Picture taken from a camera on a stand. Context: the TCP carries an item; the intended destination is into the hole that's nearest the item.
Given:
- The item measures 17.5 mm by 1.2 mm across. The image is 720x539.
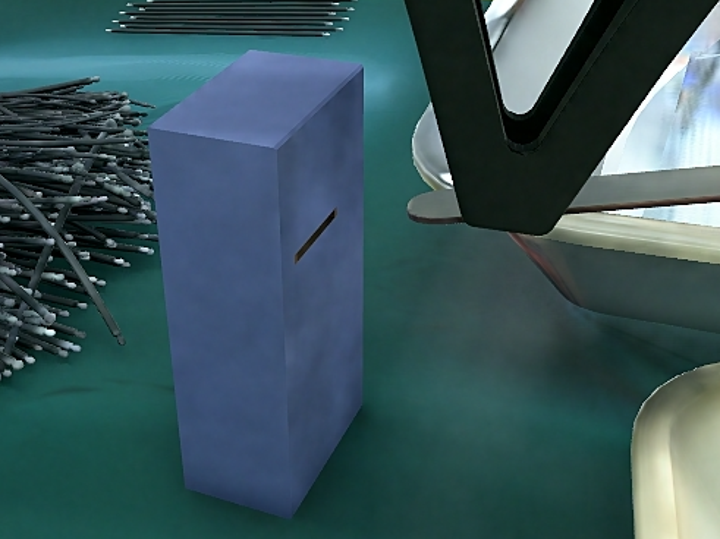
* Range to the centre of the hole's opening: 20.8 cm
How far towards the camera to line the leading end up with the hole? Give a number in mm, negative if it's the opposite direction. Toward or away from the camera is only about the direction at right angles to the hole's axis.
-2.4
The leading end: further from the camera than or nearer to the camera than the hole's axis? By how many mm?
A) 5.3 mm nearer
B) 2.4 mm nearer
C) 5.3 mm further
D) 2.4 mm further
B
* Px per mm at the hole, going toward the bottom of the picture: 5.3
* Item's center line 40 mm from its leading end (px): [640, 189]
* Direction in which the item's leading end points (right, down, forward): [-0.98, 0.07, 0.20]
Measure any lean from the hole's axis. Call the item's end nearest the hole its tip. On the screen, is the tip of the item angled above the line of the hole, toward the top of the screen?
No
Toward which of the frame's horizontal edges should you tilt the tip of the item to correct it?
Toward the top edge
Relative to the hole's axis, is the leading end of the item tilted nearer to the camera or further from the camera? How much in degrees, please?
Nearer, 11°
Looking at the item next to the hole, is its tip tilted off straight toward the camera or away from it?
Its tip is tilted off toward the camera.
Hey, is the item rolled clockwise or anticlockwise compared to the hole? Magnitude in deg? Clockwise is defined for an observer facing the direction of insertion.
Clockwise, 9°
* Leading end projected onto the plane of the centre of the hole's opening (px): [319, 193]
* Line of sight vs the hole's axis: 70°
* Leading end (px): [407, 209]
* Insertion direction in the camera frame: [-0.91, -0.18, 0.38]
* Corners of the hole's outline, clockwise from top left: [334, 209], [334, 217], [297, 262], [296, 253]
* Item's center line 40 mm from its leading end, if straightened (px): [637, 249]
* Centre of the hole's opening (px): [316, 234]
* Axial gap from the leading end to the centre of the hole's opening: 17.1 mm
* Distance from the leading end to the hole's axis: 8.0 mm
